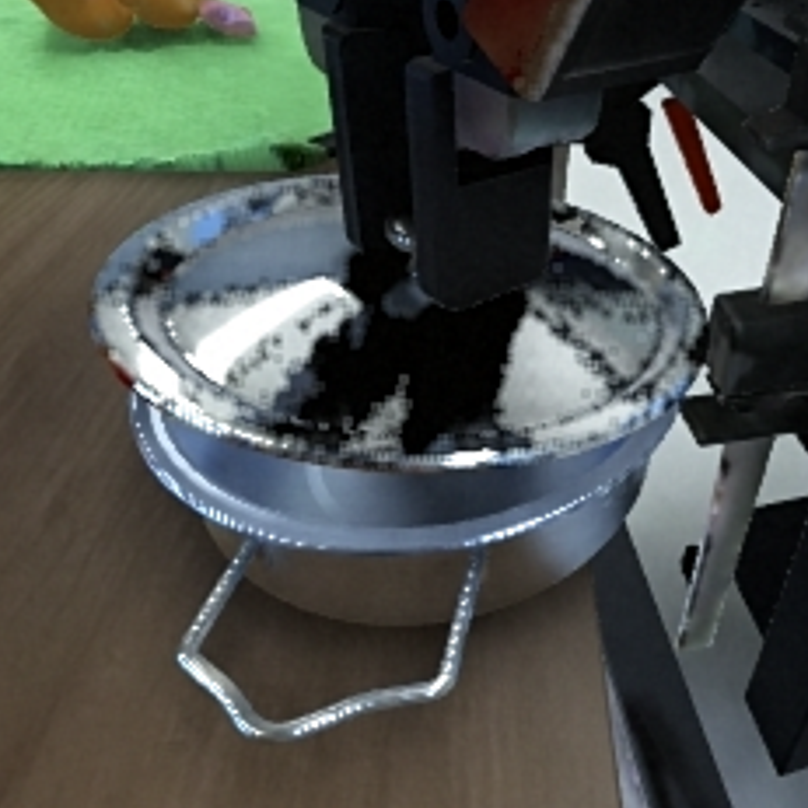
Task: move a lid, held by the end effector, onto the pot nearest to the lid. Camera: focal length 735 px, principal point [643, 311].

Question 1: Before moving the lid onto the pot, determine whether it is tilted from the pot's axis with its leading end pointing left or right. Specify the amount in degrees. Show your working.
Leading end at [435, 292]
10 mm back along its center line: [438, 241]
If it were straight, that would be at [431, 243]
The difference has a component of 6.9 px right
At about 6.05 px/mm, that's 6.9 / 6.05 = 1.1 mm
Its top leans asin(1.1 / 10) = 6° that way, so its leading end points left
Answer: left, 6°
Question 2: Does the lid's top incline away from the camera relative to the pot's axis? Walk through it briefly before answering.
Leading end at [435, 292]
10 mm back along its center line: [438, 241]
If it were straight, that would be at [431, 243]
The difference has a component of 2.6 px away from the camera
At about 2.96 px/mm, that's 2.6 / 2.96 = 0.9 mm
Its top leans asin(0.9 / 10) = 5° that way, so its leading end points towards the camera
Answer: yes
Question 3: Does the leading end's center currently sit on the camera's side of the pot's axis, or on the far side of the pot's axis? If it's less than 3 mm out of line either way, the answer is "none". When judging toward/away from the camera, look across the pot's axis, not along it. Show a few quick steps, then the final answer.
Leading end at [435, 292], pot at [433, 333]
Gap along the axis ≈ 12.2 mm
Pushed straight on, it lands at [439, 345]
Its miss has a component of 12.8 px towards the camera
Scale that way ≈ 3.21 px/mm
Offset = 12.8 / 3.21 = 4.0 mm
Answer: camera's side
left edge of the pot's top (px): [135, 357]
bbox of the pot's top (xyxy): [127, 211, 688, 551]
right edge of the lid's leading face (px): [660, 299]
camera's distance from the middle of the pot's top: 14.7 cm
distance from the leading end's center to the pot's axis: 4.1 mm
